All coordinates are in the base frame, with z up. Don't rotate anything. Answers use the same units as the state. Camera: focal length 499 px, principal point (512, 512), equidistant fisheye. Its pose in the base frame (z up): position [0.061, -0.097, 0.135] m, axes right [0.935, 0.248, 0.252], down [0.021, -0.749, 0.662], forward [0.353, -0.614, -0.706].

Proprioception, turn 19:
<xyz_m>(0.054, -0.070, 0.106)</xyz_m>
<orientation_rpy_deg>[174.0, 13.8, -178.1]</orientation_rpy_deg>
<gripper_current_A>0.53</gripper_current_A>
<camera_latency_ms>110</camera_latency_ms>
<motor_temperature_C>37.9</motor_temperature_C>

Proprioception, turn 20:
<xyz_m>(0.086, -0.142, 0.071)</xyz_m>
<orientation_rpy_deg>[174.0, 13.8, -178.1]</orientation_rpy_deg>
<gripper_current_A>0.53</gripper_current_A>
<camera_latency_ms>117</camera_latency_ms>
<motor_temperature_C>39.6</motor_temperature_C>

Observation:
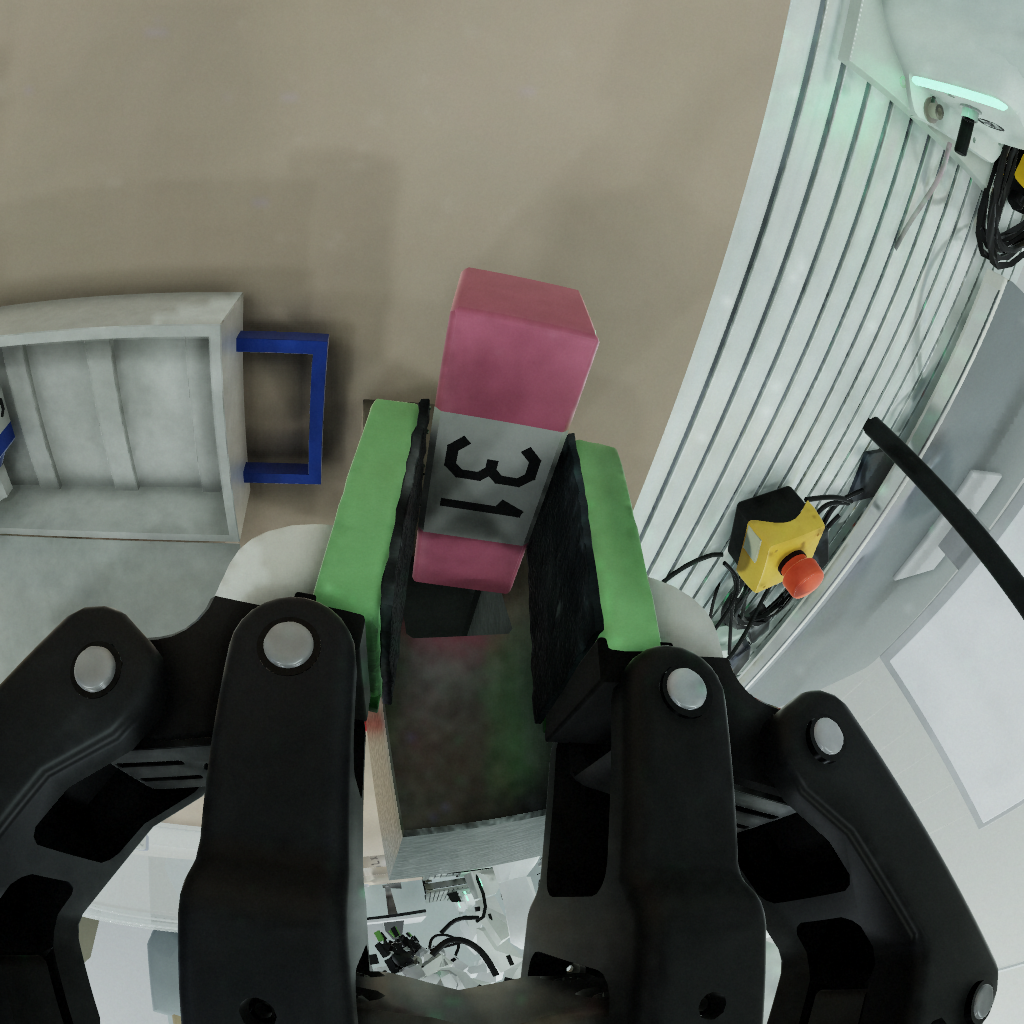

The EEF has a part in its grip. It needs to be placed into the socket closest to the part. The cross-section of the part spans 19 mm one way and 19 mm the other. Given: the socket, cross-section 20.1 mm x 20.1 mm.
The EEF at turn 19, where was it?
(0.054, -0.070, 0.106)
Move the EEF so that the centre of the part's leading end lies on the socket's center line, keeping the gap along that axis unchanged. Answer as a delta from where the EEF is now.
(-0.003, 0.000, 0.008)
